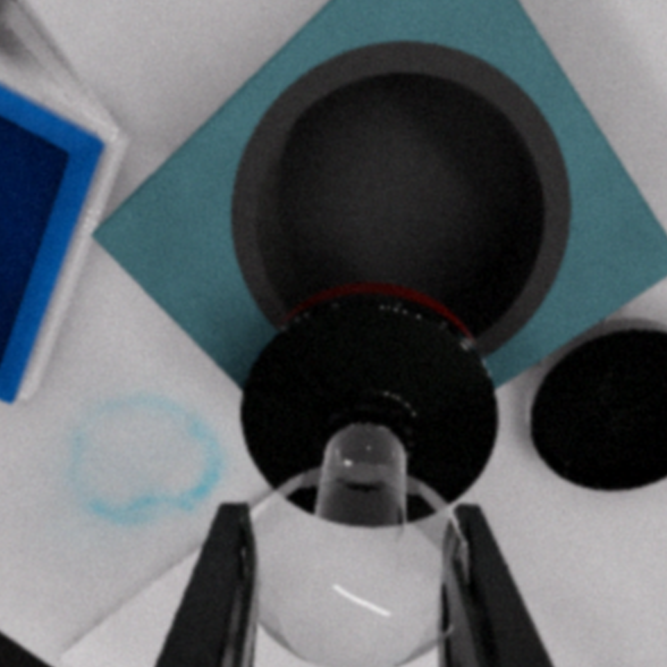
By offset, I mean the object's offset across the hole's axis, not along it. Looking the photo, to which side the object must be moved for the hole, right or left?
Right

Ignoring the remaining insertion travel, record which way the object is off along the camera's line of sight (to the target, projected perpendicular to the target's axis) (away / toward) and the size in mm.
Away, 34 mm

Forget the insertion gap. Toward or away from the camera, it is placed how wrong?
Too far away from the camera
